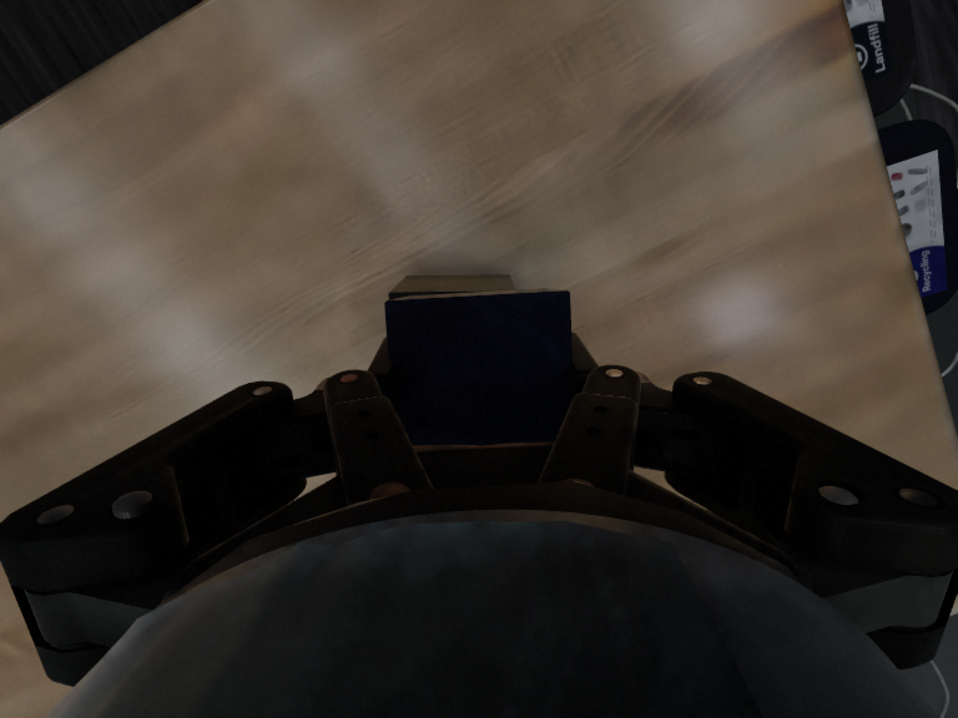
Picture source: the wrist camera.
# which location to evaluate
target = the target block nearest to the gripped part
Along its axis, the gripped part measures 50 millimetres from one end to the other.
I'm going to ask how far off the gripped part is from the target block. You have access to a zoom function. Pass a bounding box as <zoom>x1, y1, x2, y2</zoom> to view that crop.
<zoom>320, 60, 730, 470</zoom>
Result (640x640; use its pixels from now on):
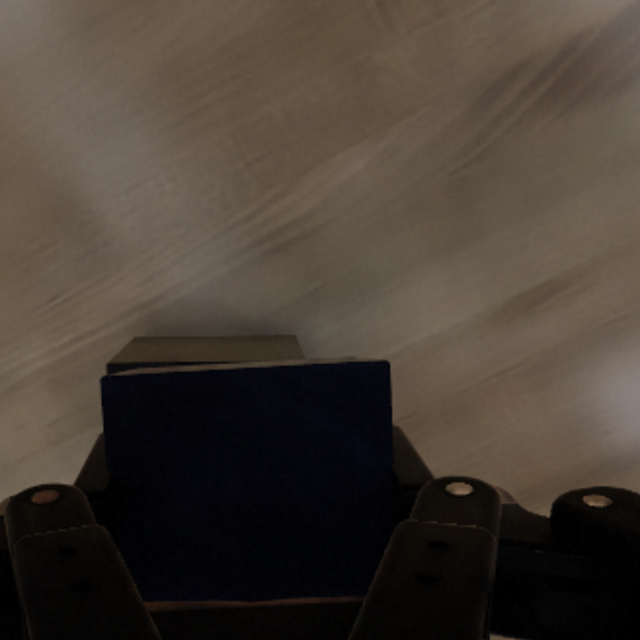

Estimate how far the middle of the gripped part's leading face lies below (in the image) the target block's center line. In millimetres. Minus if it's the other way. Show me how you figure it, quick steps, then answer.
Leading end at [251, 468], target block at [208, 459]
Gap along the axis ≈ 81.1 mm
Pushed straight on, it lands at [252, 399]
Its miss has a component of 60.1 px up in the image
Scale that way ≈ 2.93 px/mm
Offset = 60.1 / 2.93 = 20.5 mm
Final answer: -20.5

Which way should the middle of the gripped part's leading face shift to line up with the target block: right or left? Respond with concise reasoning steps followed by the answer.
Leading end at [251, 468], target block at [208, 459]
Gap along the axis ≈ 81.1 mm
Pushed straight on, it lands at [252, 399]
Its miss has a component of 43.9 px right
Scale that way ≈ 3.02 px/mm
Offset = 43.9 / 3.02 = 14.5 mm
Final answer: Left

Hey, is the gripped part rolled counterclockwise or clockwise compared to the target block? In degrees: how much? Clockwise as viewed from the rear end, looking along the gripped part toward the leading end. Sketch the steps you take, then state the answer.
Across its leading end, its midline runs from [145, 474] to [357, 462]
Matched to the target block, that would run from [145, 469] to [357, 467]
So it's rolled about 3° counterclockwise
Final answer: Counterclockwise, 3 degrees

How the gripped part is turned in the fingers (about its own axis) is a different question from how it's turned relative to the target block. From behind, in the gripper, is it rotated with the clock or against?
against

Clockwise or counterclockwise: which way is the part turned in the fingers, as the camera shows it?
counterclockwise

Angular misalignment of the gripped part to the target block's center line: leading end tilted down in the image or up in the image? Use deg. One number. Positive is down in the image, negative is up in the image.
8

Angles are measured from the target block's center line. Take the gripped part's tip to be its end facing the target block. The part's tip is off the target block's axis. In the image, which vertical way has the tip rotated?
Down
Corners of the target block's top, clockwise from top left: [104, 362], [308, 360], [307, 549], [115, 551]
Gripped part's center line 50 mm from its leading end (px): [251, 512]
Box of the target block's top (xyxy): [104, 360, 308, 551]
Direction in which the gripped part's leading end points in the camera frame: [0.00, -0.15, 0.99]
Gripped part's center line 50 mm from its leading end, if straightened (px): [249, 548]
